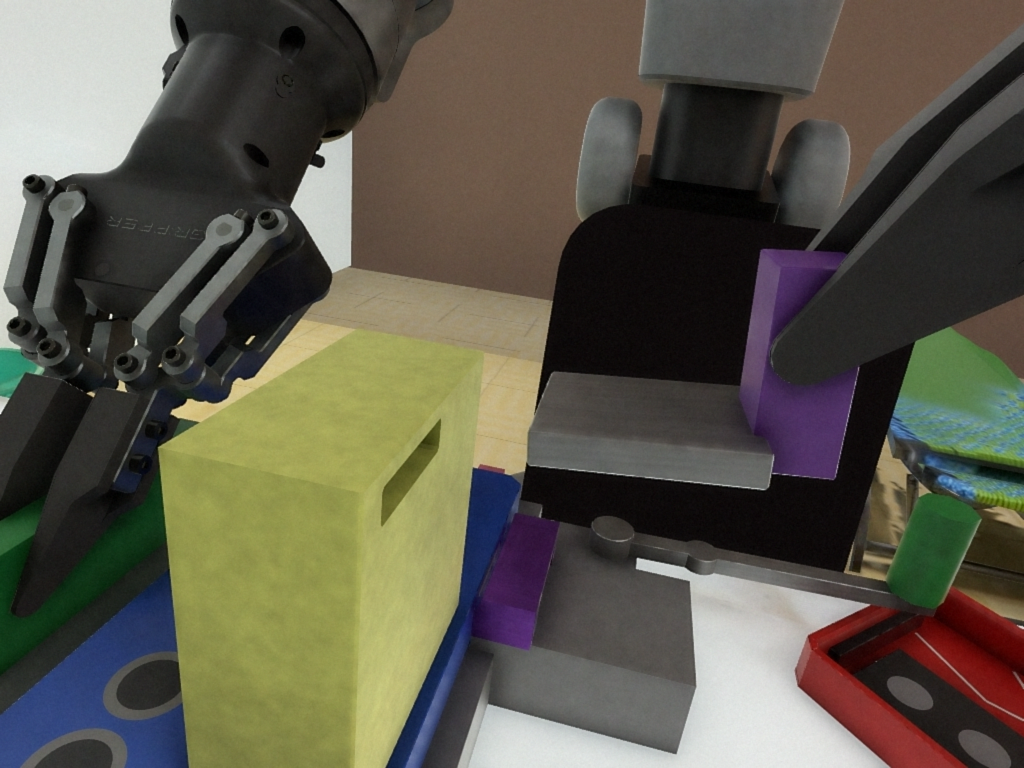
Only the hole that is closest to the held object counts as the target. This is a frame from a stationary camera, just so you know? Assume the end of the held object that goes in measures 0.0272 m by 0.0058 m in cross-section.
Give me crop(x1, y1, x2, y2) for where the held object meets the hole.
crop(250, 100, 840, 690)
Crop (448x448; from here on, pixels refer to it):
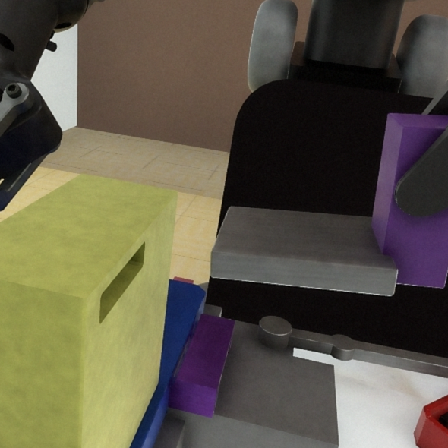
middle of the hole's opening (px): (124, 278)
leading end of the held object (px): (220, 237)
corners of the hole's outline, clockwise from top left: (145, 240), (143, 265), (99, 326), (100, 295)
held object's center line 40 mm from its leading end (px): (415, 255)
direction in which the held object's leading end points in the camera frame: [-0.98, -0.08, 0.17]
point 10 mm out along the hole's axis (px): (166, 287)
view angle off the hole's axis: 73.9°
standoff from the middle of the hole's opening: 20.3 mm
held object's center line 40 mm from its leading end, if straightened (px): (412, 275)
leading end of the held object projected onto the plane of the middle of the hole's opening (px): (131, 220)
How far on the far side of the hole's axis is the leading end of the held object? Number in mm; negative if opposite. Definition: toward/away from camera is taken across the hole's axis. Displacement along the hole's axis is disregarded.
-4.5
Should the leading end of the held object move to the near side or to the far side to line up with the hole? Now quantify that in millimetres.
far side, 4.5 mm
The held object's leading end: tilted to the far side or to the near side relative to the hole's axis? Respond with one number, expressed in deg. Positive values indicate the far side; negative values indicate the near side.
1.3
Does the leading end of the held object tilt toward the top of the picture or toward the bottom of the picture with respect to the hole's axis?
down
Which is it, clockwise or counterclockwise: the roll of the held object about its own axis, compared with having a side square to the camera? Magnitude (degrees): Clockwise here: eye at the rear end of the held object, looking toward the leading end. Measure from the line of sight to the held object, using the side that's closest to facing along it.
counterclockwise, 23.2°
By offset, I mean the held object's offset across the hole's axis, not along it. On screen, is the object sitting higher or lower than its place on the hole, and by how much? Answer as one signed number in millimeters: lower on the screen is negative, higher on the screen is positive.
+13.1 mm
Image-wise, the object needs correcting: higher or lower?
Lower
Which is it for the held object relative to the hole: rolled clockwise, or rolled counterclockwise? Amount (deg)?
0.0°
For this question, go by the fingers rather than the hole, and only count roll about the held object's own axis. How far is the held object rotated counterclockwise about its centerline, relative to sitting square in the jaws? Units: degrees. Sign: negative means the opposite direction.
5.5
